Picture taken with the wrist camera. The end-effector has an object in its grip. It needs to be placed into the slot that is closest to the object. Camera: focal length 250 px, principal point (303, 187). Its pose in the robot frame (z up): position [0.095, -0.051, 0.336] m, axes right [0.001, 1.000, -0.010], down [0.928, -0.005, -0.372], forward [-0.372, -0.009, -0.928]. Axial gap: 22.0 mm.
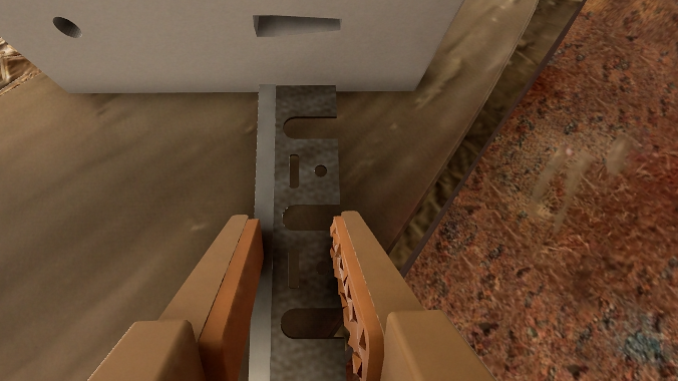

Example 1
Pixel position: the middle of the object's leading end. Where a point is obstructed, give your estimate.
(297, 86)

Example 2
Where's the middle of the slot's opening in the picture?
(297, 26)

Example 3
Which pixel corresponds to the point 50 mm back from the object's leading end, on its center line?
(297, 246)

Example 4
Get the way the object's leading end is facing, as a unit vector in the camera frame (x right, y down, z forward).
[-0.01, -0.98, 0.21]

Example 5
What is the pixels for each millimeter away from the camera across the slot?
2.9

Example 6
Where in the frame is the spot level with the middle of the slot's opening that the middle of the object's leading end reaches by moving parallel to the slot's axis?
(297, 38)

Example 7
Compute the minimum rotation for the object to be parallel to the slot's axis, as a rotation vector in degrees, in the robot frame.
[0, -10, 0]

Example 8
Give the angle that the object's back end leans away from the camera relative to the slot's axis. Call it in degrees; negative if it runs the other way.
+10

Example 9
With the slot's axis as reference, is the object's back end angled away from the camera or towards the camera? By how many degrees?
away, 10 degrees

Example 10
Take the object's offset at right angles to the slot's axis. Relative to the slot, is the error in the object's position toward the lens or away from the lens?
Away from the lens

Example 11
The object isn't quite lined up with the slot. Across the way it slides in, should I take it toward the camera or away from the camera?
toward

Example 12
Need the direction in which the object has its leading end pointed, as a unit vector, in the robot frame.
[-0.99, 0.00, 0.17]

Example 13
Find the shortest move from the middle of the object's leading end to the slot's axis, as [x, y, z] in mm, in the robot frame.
[0.0, 0.1, 4.5]

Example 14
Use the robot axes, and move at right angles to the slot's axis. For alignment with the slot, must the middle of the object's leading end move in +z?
yes
